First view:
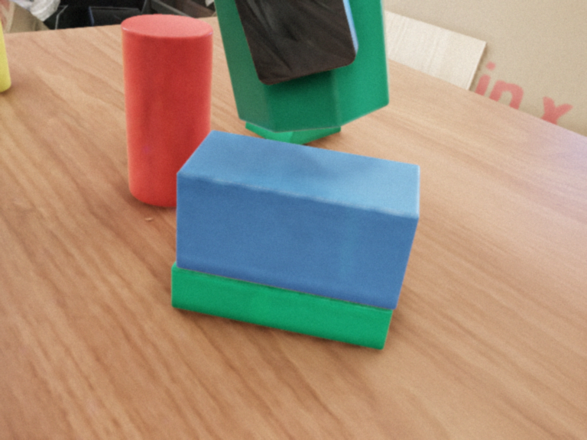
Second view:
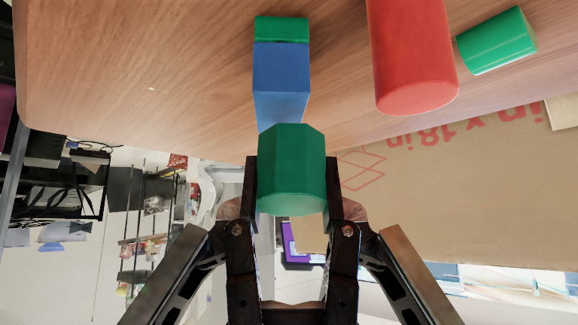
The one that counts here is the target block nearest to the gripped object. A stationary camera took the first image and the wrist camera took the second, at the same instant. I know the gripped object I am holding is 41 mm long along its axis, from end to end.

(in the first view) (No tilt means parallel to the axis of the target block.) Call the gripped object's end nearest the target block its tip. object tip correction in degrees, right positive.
-14
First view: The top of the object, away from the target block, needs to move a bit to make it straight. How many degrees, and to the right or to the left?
14° to the right
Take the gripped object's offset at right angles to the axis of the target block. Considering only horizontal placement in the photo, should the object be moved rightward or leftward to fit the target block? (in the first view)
It should be moved leftward.
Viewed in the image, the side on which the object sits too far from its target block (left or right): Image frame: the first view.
Right
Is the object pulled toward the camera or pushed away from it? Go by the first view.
pushed
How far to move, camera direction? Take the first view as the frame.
7 mm toward the camera.
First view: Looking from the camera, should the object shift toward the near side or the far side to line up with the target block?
Near side
